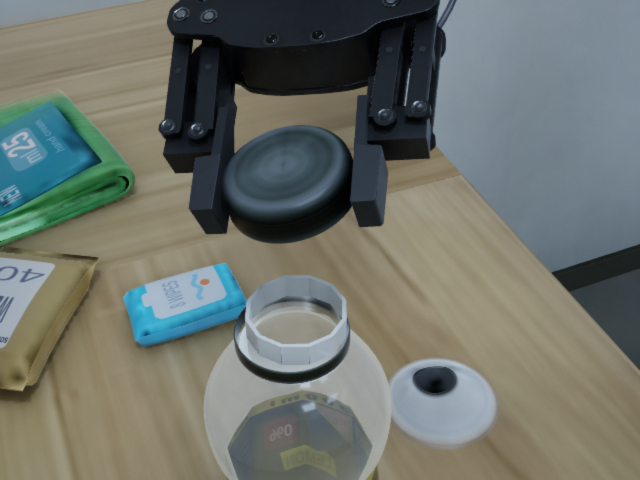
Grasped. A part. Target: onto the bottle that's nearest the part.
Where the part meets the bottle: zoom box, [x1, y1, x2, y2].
[110, 90, 430, 410]
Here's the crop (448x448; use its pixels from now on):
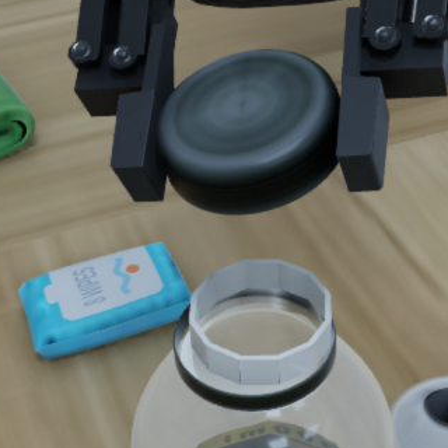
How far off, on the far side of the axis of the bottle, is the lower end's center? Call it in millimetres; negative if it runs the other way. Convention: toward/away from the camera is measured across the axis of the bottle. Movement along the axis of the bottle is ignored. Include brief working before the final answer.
Lower end at (257, 147), bottle at (259, 307)
Gap along the axis ≈ 47.4 mm
Pushed straight on, it lands at (263, 299)
Its miss has a component of 7.7 px farther from the camera
Scale that way ≈ 2.87 px/mm
Offset = 7.7 / 2.87 = 2.7 mm
Answer: 2.7
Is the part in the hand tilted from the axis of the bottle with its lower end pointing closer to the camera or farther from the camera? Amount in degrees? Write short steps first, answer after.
Lower end at (257, 147)
10 mm back along its center line: (245, 114)
If it were straight, that would be at (255, 110)
The difference has a component of 2.5 px closer to the camera
At about 2.71 px/mm, that's 2.5 / 2.71 = 0.9 mm
Its rear end leans asin(0.9 / 10) = 5° that way, so its lower end points farther from the camera
Answer: 5° farther
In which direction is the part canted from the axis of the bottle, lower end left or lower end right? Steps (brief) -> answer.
Lower end at (257, 147)
10 mm back along its center line: (245, 114)
If it were straight, that would be at (255, 110)
The difference has a component of 10.3 px left
At about 4.64 px/mm, that's 10.3 / 4.64 = 2.2 mm
Its rear end leans asin(2.2 / 10) = 13° that way, so its lower end points right
Answer: right
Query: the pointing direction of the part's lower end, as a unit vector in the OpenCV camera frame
[0.23, 0.67, 0.71]
